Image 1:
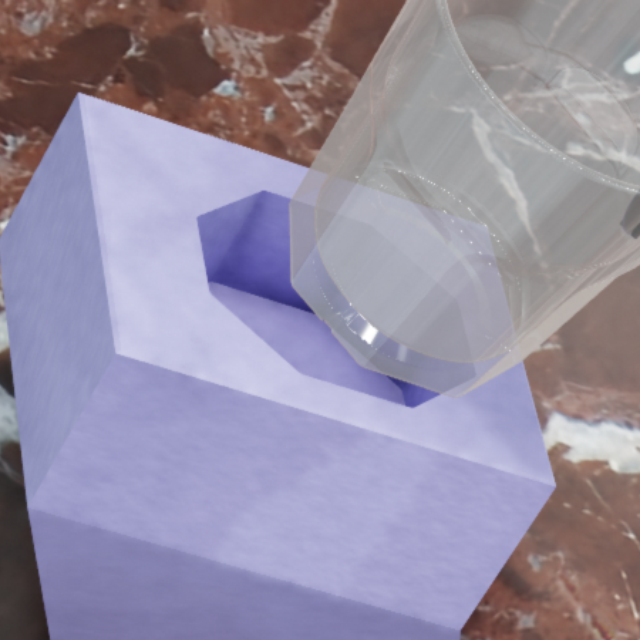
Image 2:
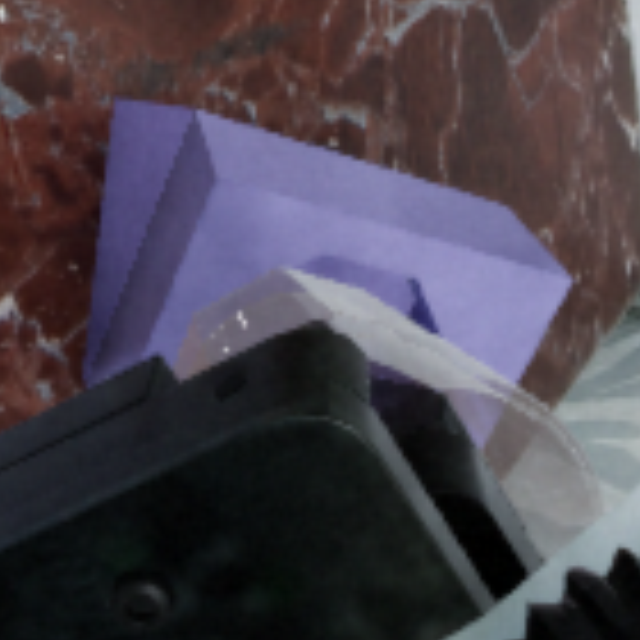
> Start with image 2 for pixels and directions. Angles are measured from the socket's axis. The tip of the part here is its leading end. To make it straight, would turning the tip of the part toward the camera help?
Yes

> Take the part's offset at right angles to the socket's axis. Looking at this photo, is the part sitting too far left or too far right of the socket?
It's sitting too far left.

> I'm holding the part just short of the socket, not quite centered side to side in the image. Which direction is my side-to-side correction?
Rightward.

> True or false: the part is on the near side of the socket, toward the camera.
True

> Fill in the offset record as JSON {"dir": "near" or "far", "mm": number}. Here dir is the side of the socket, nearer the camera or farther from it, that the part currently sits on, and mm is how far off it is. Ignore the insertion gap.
{"dir": "near", "mm": 8}

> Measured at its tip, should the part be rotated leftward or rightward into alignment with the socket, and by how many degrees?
Rightward, 7°

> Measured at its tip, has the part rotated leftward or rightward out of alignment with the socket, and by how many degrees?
Leftward, 7°
